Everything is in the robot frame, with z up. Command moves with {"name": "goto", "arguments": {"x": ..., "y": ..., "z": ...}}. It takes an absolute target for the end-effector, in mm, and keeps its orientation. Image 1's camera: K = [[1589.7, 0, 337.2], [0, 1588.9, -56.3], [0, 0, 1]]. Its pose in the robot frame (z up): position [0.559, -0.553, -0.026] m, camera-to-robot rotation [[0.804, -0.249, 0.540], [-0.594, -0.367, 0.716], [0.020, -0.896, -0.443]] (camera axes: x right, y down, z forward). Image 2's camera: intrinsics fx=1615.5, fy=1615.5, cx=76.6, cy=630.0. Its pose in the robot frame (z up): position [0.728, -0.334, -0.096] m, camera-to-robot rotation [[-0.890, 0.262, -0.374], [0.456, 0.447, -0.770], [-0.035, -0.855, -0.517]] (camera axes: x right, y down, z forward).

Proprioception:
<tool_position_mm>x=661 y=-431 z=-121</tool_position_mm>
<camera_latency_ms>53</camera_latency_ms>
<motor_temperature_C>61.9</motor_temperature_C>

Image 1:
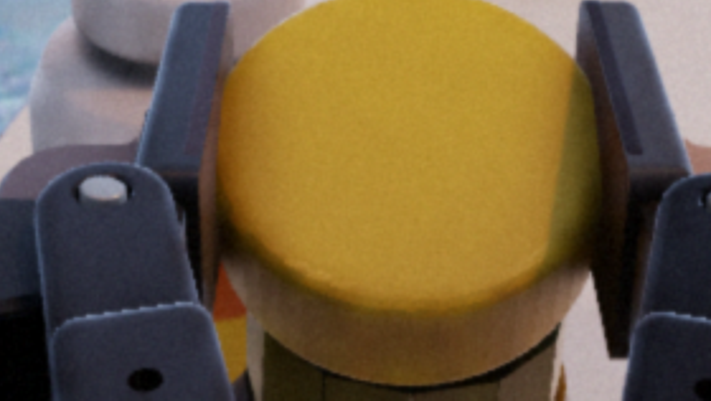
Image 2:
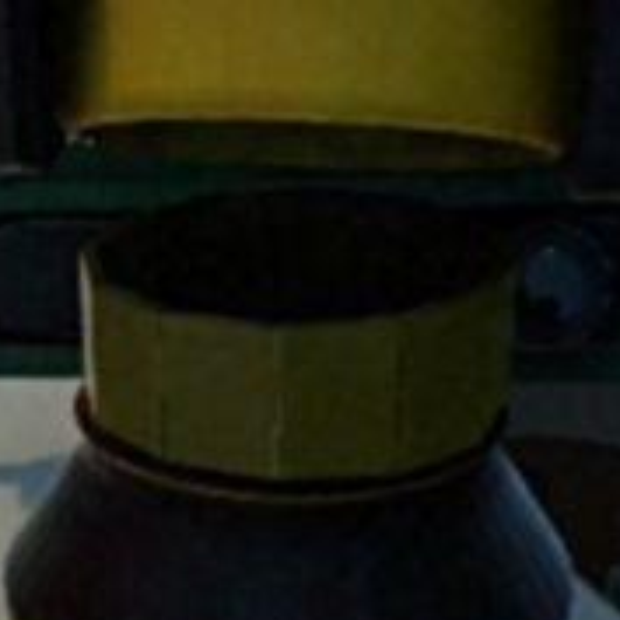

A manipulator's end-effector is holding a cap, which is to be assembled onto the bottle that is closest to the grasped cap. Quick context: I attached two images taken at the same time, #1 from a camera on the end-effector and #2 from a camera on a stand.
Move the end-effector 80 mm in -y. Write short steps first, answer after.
Now at x=661 y=-431 z=-121
Move by x=0 y=-80 z=0
x: 661 + 0 = 661
y: -431 - 80 = -511
z: -121 + 0 = -121
Answer: {"name": "goto", "arguments": {"x": 661, "y": -511, "z": -121}}

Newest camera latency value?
53 ms
